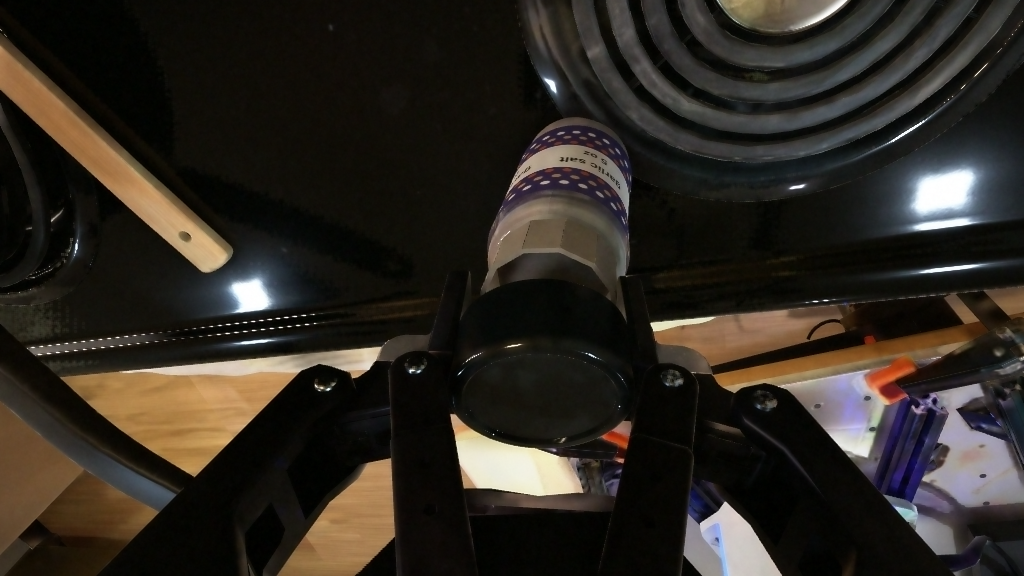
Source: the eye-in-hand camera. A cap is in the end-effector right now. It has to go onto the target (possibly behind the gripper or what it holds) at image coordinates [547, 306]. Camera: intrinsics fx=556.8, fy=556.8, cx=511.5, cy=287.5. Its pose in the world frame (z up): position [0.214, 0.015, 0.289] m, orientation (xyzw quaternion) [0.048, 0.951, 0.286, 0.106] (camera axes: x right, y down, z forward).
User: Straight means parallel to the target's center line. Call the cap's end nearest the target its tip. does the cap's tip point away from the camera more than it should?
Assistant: no

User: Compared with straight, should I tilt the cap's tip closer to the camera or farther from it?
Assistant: Farther from the camera.

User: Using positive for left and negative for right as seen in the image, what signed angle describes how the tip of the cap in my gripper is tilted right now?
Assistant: 7°

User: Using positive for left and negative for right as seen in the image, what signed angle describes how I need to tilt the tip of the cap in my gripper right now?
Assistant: -7°

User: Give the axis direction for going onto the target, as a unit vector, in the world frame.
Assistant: [0.00, 0.00, -1.00]

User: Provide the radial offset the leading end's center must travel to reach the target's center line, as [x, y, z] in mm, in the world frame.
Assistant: [0.5, -0.6, 0.0]

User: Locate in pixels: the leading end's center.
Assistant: [543, 336]

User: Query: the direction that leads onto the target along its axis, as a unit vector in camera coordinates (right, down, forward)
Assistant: [0.17, -0.56, 0.81]

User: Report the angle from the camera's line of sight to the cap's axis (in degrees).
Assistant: 49°

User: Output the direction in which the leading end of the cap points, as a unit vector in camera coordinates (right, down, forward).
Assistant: [0.07, -0.70, 0.71]

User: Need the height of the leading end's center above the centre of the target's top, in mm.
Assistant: 12.8 mm

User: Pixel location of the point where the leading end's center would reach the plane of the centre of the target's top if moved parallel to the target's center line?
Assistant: [549, 308]

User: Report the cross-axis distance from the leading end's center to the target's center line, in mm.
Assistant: 0.8 mm
